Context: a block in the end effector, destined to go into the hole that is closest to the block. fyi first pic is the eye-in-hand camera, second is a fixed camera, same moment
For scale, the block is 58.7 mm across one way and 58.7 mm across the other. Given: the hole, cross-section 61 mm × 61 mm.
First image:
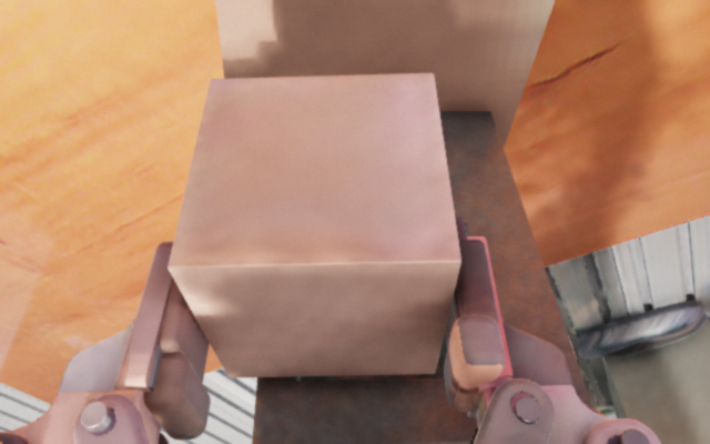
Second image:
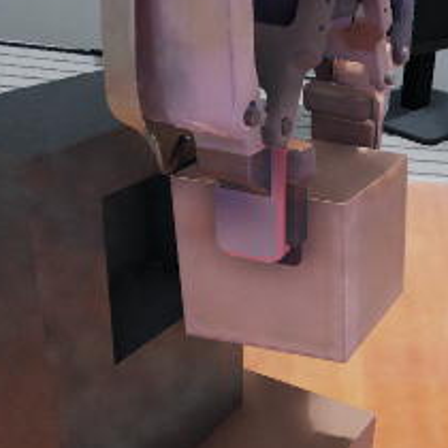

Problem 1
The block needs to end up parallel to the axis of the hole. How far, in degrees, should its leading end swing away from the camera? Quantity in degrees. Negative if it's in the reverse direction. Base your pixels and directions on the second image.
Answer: +1
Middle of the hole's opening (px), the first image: (391, 292)
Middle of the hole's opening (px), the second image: (174, 248)
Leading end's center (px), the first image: (333, 286)
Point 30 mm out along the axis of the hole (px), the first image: (401, 231)
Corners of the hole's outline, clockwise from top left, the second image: (100, 197), (229, 142), (228, 285), (114, 365)
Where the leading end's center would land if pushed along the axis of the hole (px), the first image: (332, 298)
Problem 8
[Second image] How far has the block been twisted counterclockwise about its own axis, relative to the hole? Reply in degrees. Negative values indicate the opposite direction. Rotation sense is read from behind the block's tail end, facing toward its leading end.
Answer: -2
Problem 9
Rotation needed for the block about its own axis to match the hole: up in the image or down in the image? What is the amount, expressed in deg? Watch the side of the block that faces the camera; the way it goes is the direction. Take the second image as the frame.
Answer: Down, 2 deg
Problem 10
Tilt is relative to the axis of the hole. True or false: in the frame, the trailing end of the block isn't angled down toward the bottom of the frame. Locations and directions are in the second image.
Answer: True
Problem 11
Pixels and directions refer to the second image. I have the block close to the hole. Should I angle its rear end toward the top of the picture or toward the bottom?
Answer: Bottom
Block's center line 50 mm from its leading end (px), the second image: (355, 249)
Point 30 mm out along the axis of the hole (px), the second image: (252, 272)
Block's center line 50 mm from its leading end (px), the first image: (321, 181)
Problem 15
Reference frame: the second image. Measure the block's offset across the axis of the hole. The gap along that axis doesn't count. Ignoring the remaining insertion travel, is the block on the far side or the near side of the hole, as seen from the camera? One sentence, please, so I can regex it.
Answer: It is on the far side.
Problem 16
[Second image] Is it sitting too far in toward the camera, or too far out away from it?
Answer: Too far out away from it
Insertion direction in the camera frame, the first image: [-0.04, 0.67, 0.74]
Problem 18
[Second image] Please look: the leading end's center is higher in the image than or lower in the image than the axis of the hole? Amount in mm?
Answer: Higher, 12.3 mm
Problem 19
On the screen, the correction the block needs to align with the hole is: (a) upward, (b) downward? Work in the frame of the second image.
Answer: (b) downward
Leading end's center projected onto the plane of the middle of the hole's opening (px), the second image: (210, 223)
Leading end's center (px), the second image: (226, 227)
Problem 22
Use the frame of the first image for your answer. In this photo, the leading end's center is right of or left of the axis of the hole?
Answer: Left
